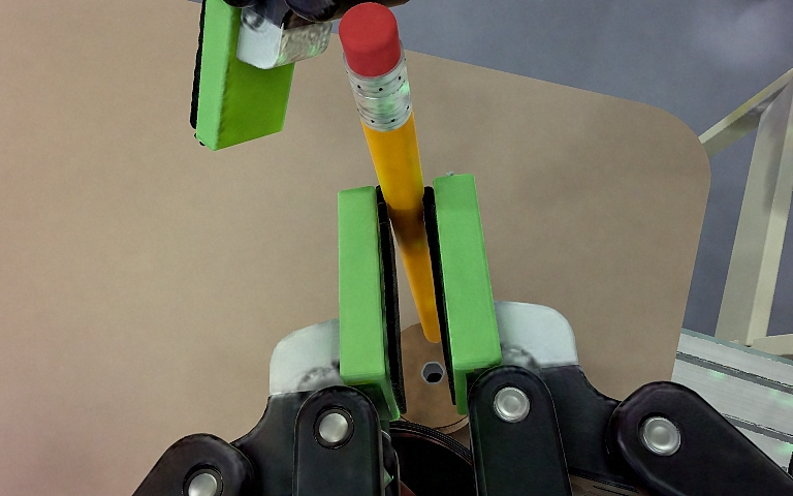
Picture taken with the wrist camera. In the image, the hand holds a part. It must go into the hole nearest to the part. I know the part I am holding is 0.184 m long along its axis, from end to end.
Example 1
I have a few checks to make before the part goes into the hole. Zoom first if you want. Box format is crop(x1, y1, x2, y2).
crop(370, 280, 500, 410)
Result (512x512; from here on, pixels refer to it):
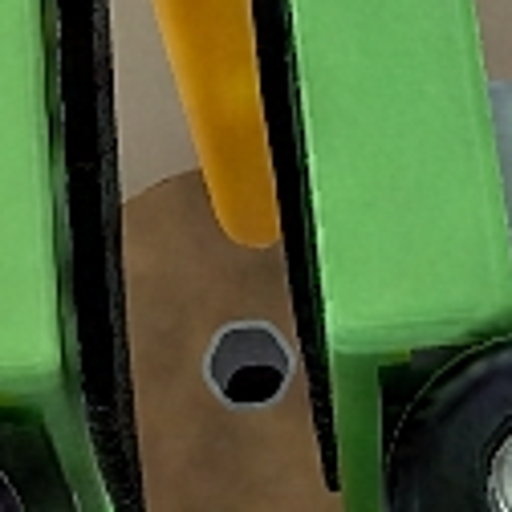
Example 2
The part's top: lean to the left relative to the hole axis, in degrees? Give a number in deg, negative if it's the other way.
0
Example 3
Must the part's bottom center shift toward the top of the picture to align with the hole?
No
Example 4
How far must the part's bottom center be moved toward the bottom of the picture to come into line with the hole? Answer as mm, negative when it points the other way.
10.5
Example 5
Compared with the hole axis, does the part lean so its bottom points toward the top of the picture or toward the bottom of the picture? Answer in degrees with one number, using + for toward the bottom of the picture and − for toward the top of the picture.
0
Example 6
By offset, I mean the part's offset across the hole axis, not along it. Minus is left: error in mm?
2.0 mm
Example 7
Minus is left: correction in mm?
-2.0 mm
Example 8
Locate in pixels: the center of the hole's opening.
[248, 365]
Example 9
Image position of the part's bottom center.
[263, 245]
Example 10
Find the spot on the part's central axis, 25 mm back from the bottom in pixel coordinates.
[251, 192]
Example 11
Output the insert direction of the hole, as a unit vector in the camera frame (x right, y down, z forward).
[0.10, 0.35, 0.93]
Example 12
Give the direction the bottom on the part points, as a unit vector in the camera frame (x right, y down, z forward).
[0.10, 0.34, 0.93]
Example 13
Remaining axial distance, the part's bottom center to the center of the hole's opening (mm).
Can't tell exactly when looking along the axis: about 5 to 30 mm. A side view would help.
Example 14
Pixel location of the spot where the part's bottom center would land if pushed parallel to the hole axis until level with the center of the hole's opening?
[266, 262]
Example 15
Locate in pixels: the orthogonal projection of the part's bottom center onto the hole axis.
[245, 351]
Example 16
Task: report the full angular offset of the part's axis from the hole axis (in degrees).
1
